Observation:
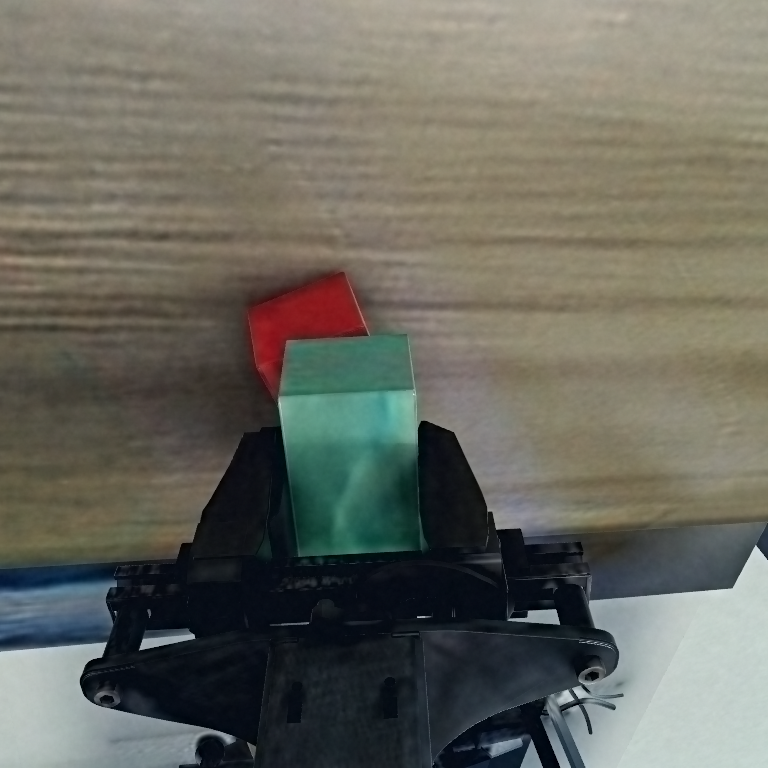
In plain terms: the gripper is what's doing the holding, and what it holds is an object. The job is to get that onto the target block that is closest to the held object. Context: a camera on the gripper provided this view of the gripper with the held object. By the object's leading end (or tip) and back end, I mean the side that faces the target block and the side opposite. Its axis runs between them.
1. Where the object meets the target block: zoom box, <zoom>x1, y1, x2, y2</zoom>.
<zoom>180, 170, 580, 570</zoom>
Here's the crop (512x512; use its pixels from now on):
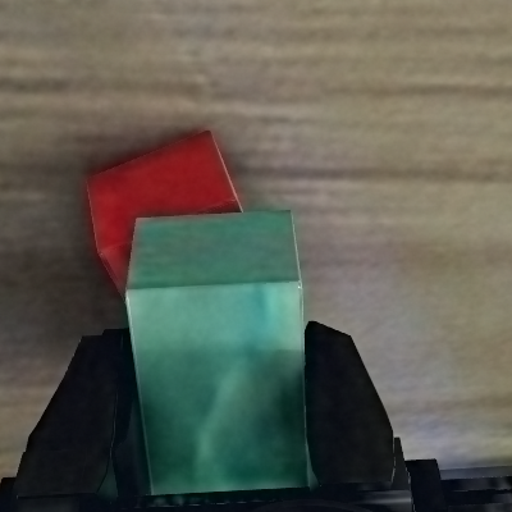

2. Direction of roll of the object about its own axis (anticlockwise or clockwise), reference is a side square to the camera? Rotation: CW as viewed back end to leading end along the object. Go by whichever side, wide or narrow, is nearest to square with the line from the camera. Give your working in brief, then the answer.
Across its leading end, its midline runs from (151, 348) to (297, 339)
Square to the camera, that would run from (151, 344) to (297, 342)
So it's rolled about 4° anticlockwise
Final answer: anticlockwise

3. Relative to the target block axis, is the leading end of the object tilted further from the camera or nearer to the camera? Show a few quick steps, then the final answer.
If it were straight, the object would be seen about 40° from end-on
It's seen about 32° from end-on
Its back end leans 40 - 32 = 8° nearer to the camera, so its leading end points further from the camera
Final answer: further

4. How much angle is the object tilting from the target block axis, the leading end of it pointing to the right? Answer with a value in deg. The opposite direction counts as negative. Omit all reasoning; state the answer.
8

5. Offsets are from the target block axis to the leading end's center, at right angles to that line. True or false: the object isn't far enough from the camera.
True

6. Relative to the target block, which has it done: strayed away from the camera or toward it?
toward

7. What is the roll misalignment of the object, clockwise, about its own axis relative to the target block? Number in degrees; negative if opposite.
17

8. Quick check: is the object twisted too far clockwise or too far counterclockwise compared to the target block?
clockwise
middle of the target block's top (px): (217, 331)
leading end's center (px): (224, 343)
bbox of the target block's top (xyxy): [95, 196, 321, 446]
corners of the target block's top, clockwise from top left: (95, 253), (236, 196), (321, 398), (201, 446)
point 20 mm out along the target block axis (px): (235, 392)
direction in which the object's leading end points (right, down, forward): [-0.03, -0.48, 0.88]
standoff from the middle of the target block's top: 7.7 mm
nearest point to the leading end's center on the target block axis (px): (224, 354)
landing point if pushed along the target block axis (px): (217, 321)
